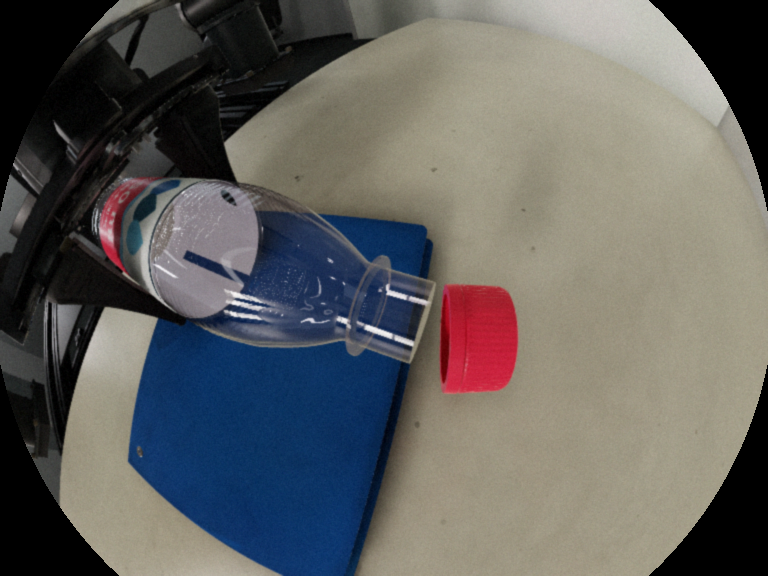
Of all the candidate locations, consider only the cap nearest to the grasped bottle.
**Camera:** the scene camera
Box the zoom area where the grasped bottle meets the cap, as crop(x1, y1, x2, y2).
crop(200, 230, 510, 540)
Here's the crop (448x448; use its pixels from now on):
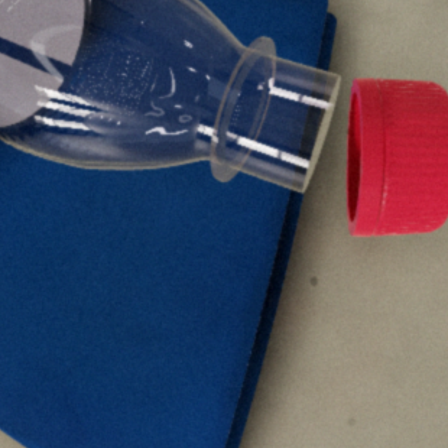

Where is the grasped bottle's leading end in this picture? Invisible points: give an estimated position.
(322, 134)

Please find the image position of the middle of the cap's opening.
(353, 157)

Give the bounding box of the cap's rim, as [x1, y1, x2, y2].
[347, 92, 360, 222]

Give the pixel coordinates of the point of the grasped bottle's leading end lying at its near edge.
(319, 131)

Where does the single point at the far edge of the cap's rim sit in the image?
(347, 155)

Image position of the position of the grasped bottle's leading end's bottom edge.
(303, 192)

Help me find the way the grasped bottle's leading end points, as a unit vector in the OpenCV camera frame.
[0.93, 0.28, -0.24]

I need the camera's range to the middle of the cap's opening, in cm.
7.9 cm

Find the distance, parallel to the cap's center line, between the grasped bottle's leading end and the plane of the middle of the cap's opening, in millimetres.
6.2 mm

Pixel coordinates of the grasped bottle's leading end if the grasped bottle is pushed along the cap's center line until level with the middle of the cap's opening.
(353, 135)

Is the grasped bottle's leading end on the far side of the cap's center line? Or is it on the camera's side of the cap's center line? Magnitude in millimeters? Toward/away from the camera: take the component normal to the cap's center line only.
Can't tell exactly from this view: probably between 9.0 mm to the camera's side and 4.0 mm to the far side. A closer look or another angle would help.

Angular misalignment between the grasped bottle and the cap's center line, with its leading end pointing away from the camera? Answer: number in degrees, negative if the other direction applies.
-4

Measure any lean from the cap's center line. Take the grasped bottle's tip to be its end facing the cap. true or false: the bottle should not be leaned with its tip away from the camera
false
